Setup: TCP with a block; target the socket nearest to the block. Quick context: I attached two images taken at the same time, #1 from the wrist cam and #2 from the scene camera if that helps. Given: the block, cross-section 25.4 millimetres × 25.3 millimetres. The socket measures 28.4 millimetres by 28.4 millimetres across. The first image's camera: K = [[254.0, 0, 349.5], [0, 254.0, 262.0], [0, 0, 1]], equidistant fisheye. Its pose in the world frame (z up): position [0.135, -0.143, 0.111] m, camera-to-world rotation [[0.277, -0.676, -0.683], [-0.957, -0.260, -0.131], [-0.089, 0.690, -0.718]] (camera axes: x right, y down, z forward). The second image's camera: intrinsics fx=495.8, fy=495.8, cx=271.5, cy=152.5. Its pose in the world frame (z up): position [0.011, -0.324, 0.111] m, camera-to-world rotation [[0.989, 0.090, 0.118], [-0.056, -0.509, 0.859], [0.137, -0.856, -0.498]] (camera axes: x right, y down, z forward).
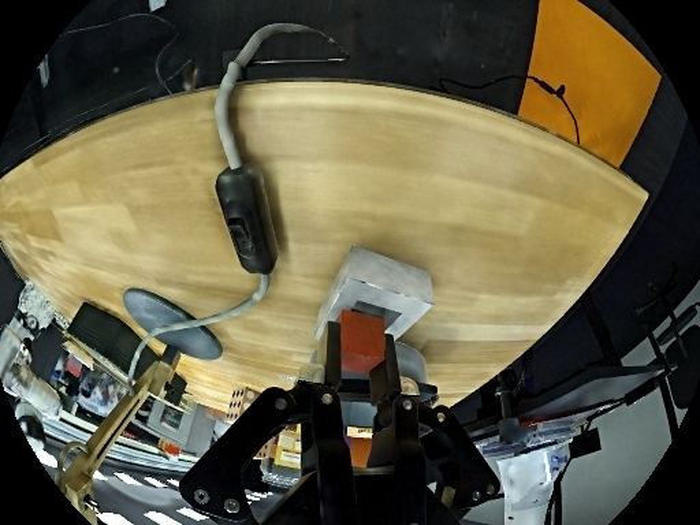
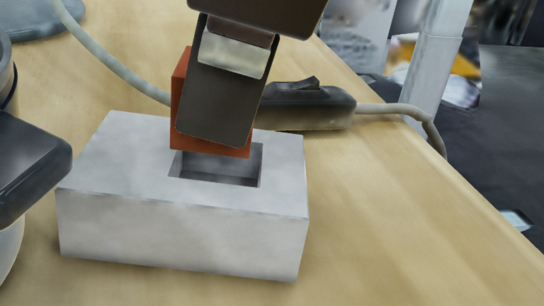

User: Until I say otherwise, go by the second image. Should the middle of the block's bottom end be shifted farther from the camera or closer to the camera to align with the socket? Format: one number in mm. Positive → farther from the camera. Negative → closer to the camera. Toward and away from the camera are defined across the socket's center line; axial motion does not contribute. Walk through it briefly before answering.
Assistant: The second image: leading end at (214, 134), socket at (219, 158)
The first image: leading end at (355, 324), socket at (370, 319)
Let g be the gap along the axis, d the offset away from the second image's camera, and s the offset to the right in the second image
s ≈ -2.3 mm
In the second image it looks 8.0 mm out along the axis: 0.85 g + 0.52 d = 8.0
In the first image it looks -8.4 mm across the axis (right is positive): -0.95 d + 0.32 s = -8.4
Solving: g = 4.5 mm, d = 8.1 mm
=> -8.1

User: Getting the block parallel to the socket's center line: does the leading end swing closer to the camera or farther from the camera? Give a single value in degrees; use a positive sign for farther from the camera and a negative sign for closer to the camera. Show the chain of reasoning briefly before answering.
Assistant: Leading end at (214, 134)
10 mm back along its center line: (216, 108)
If it were straight, that would be at (216, 107)
The difference has a component of 0.6 px closer to the camera
At about 1.32 px/mm, that's 0.6 / 1.32 = 0.5 mm
Its tail end leans asin(0.5 / 10) = 3° that way, so its leading end points farther from the camera
=> -3

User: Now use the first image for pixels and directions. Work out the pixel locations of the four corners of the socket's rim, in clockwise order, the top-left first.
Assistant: (357, 300), (402, 313), (381, 335), (340, 324)

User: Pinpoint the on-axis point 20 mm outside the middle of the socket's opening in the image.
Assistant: (368, 348)

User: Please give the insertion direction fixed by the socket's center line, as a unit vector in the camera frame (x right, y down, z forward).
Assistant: [0.09, -0.69, 0.72]

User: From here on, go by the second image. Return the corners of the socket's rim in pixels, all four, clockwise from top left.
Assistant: (183, 132), (263, 143), (260, 188), (167, 176)

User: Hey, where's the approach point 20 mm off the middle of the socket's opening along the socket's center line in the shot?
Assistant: (224, 103)

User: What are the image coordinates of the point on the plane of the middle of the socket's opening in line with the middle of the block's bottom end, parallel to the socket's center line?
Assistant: (213, 145)

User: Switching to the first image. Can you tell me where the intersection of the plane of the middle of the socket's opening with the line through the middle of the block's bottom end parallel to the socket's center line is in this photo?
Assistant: (356, 318)
